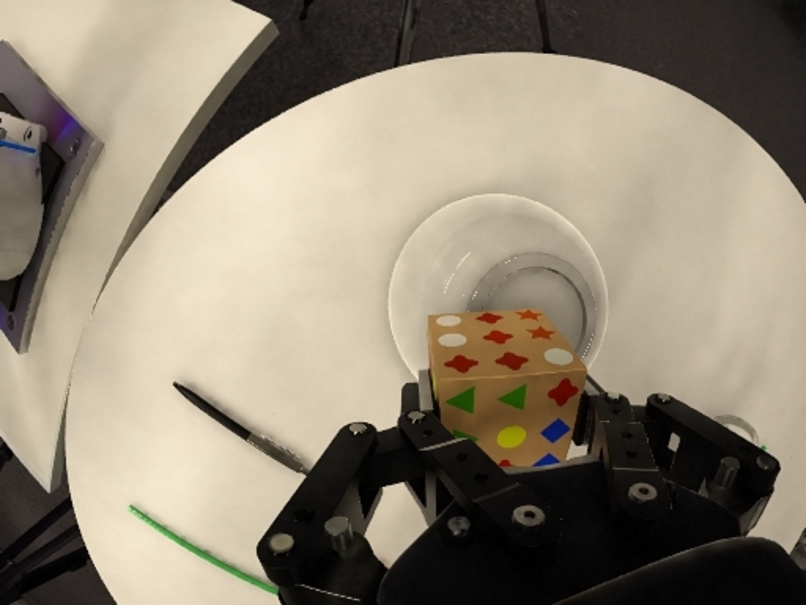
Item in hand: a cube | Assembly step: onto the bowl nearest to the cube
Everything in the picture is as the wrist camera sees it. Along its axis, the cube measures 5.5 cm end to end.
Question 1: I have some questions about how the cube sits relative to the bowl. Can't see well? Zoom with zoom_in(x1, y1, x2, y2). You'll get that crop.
zoom_in(370, 160, 730, 520)
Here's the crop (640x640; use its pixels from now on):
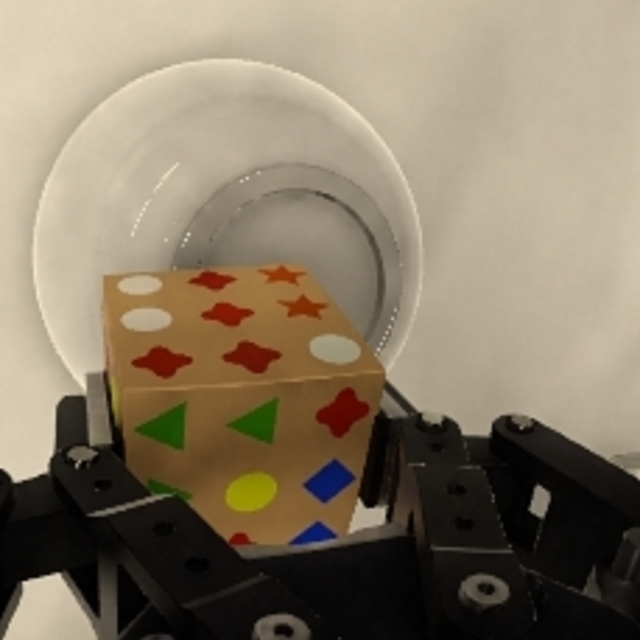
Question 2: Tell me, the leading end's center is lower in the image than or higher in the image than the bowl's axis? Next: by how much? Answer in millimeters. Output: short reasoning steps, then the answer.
Leading end at [201, 357], bowl at [290, 291]
Gap along the axis ≈ 10.4 mm
Pushed straight on, it lands at [193, 347]
Its miss has a component of 53.5 px toward the bottom of the picture
Scale that way ≈ 3.39 px/mm
Offset = 53.5 / 3.39 = 15.8 mm
Answer: Lower, 15.8 mm
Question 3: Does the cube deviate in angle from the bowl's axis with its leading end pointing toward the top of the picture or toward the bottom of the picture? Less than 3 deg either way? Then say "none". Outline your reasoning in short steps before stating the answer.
Leading end at [201, 357]
50 mm back along its center line: [243, 477]
If it were straight, that would be at [253, 425]
The difference has a component of 55.2 px toward the bottom of the picture
At about 4.38 px/mm, that's 55.2 / 4.38 = 12.6 mm
Its tail end leans asin(12.6 / 50) = 15° that way, so its leading end points toward the top of the picture
Answer: Up
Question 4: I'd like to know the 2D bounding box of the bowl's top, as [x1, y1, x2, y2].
[194, 191, 377, 387]
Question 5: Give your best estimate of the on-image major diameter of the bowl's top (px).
202 px
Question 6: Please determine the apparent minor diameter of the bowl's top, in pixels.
181 px
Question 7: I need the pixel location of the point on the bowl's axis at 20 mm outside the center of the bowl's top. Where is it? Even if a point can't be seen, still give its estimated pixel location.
[316, 305]
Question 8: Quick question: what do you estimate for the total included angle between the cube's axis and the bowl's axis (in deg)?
15 deg
